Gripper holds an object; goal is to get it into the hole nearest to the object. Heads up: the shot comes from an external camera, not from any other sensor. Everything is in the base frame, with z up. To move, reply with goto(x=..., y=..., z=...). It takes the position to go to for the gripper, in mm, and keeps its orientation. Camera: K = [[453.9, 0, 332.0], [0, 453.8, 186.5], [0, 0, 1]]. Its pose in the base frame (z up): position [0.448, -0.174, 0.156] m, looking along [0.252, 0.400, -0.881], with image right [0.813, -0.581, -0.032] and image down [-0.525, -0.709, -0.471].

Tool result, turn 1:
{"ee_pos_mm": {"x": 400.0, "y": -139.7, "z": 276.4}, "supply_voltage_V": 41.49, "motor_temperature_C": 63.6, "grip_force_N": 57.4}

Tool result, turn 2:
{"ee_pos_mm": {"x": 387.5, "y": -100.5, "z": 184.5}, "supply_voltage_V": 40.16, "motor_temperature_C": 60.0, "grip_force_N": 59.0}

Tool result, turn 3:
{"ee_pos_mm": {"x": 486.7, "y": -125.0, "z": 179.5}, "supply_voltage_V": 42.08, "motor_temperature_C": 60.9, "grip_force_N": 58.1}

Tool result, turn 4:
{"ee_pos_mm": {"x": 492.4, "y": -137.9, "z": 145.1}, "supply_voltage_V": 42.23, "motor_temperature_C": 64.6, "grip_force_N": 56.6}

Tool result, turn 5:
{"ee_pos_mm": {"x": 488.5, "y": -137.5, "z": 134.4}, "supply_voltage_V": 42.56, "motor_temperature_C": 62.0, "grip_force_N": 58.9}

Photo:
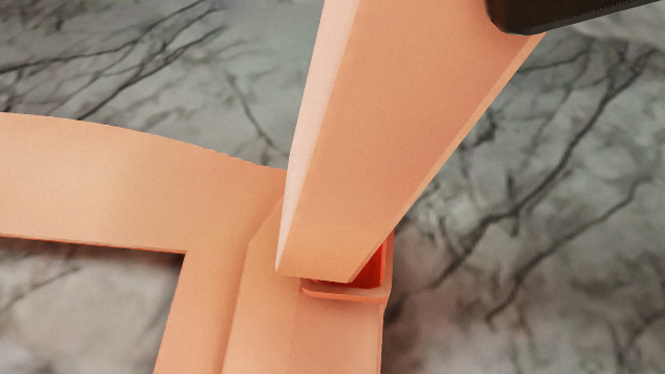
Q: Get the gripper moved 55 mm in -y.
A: goto(x=488.5, y=-192.5, z=134.4)
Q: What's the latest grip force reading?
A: 58.9 N
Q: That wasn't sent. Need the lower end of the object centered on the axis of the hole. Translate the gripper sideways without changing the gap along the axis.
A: goto(x=495.7, y=-141.8, z=134.4)
